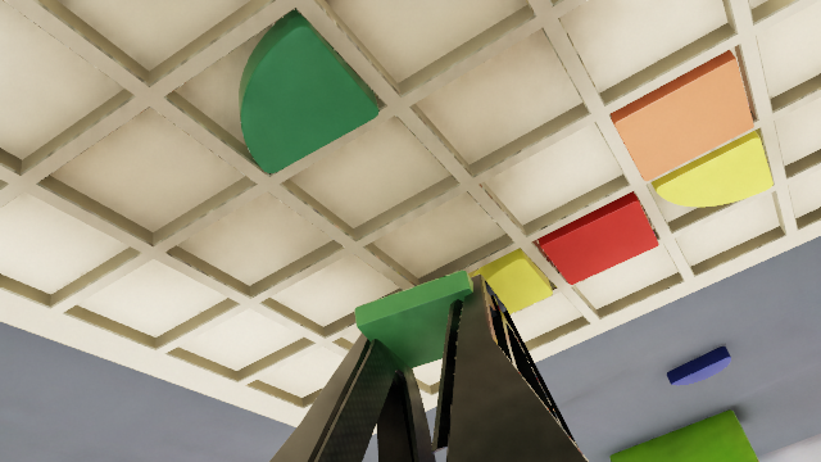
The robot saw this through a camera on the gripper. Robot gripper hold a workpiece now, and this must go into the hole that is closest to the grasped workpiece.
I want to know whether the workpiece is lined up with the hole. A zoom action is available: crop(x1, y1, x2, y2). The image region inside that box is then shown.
crop(220, 40, 600, 420)
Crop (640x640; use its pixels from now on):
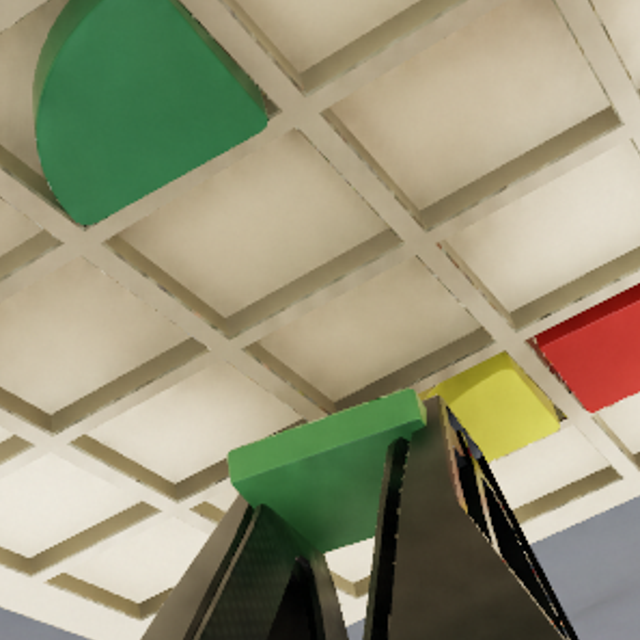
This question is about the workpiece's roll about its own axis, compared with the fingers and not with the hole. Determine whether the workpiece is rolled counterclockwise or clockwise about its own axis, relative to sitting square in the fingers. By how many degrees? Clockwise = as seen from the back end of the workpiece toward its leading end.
clockwise, 9°
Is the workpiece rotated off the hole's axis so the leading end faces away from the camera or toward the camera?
away
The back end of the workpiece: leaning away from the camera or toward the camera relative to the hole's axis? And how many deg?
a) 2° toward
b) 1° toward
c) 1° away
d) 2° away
a
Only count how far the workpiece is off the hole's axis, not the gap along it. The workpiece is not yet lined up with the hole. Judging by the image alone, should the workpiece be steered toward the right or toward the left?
Toward the right
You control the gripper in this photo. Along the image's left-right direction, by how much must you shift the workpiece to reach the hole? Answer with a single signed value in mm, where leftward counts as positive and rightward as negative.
-7.4 mm
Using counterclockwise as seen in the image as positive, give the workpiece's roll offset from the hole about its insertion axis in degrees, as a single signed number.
-10
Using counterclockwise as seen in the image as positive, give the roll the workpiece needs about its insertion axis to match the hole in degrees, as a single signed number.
10
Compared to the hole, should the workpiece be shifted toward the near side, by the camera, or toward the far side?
Toward the near side, 1.5 mm.
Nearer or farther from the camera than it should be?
farther
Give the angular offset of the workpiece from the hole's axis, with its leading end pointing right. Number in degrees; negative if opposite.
+3
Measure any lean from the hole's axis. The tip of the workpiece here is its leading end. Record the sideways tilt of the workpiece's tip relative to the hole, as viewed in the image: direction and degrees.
Right, 3°
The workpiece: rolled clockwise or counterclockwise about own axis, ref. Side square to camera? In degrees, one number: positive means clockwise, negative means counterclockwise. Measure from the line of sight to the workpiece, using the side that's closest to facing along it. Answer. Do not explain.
-13
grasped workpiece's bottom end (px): (350, 463)
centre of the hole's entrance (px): (374, 345)
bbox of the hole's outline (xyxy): [242, 255, 496, 421]
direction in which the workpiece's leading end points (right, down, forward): [-0.16, -0.78, 0.61]
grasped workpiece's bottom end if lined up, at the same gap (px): (403, 442)
